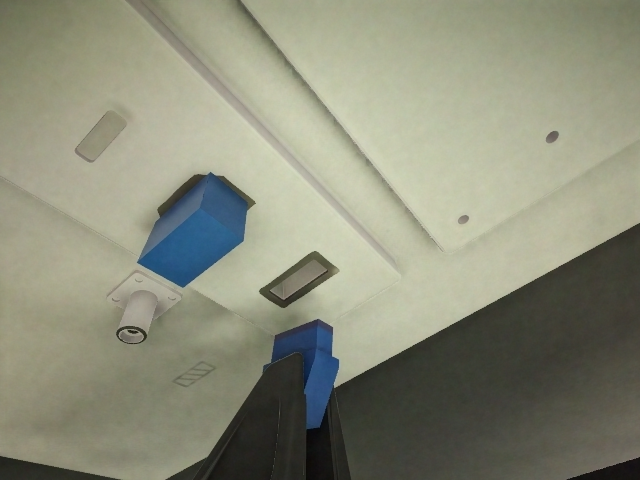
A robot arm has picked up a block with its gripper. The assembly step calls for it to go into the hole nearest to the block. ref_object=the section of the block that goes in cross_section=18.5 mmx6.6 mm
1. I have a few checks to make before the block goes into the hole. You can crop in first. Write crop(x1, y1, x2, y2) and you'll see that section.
crop(220, 220, 390, 390)
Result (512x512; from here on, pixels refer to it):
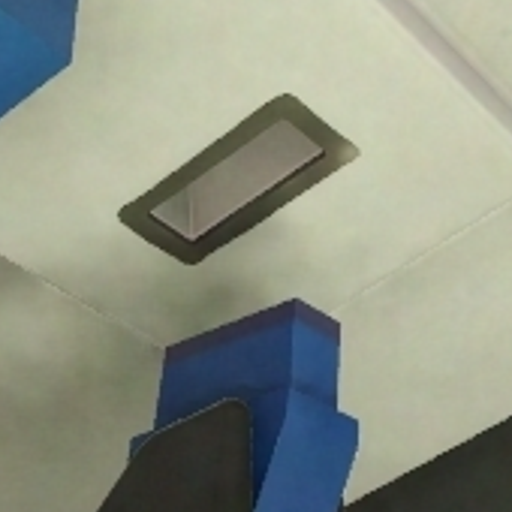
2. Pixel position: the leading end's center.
(250, 335)
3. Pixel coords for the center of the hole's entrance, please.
(235, 185)
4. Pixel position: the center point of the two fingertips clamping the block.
(239, 441)
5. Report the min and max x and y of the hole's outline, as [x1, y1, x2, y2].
[143, 116, 329, 247]
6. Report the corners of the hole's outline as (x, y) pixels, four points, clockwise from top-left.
(143, 215), (283, 116), (329, 154), (192, 247)
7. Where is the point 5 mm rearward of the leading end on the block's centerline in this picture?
(246, 383)
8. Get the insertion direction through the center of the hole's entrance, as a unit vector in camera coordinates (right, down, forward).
[-0.13, -0.62, 0.78]
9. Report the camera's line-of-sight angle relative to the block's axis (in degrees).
65°
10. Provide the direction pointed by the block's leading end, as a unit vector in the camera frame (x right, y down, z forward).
[0.06, -0.77, 0.64]
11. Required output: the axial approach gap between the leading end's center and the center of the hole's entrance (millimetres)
13.3 mm
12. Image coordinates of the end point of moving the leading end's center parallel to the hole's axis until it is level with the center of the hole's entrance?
(239, 236)
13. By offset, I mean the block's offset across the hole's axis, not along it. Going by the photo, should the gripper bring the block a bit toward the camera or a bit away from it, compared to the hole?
A bit toward the camera, 7.9 mm.
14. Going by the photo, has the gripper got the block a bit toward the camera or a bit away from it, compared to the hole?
A bit away from the camera, 7.9 mm.
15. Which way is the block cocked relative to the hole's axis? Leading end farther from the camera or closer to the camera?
Closer
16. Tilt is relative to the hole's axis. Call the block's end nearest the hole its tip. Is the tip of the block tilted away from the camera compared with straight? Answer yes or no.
no
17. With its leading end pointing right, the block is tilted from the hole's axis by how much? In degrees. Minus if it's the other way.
11
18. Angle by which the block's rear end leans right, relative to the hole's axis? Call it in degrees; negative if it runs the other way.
-11
